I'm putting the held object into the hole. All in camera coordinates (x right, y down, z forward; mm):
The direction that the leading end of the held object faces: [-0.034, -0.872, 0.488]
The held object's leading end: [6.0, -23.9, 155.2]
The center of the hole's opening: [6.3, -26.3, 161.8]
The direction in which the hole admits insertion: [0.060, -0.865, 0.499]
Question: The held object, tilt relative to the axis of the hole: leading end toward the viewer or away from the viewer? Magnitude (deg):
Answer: 1 degree toward
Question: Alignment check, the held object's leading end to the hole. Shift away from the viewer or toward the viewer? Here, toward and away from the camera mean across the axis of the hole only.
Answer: Away
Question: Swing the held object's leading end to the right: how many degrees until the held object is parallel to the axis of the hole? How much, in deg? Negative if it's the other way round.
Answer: 5
